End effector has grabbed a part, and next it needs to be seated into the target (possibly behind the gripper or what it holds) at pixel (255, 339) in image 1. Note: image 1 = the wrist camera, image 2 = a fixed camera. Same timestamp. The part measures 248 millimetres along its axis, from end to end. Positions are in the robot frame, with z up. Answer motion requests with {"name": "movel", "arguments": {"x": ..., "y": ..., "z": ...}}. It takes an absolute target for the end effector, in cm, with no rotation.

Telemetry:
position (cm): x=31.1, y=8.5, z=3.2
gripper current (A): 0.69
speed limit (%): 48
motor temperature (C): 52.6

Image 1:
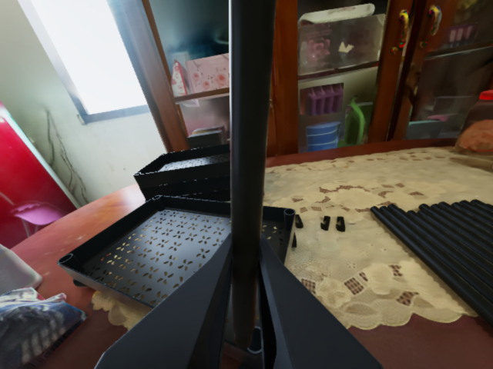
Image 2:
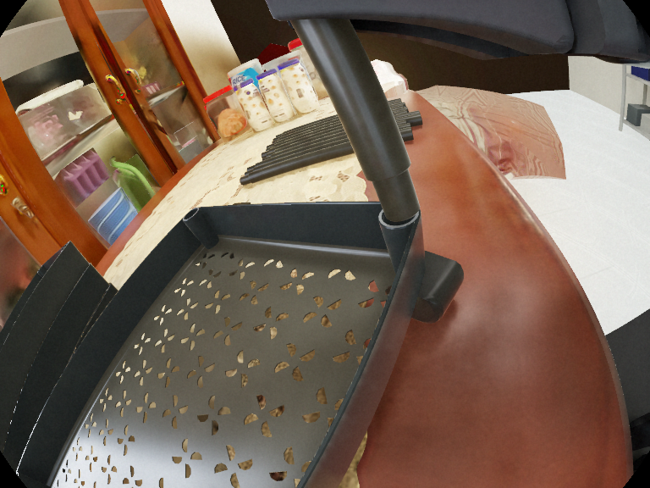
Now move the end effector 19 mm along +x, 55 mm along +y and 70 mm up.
{"name": "movel", "arguments": {"x": 33.0, "y": 14.0, "z": 10.2}}
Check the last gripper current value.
0.69 A
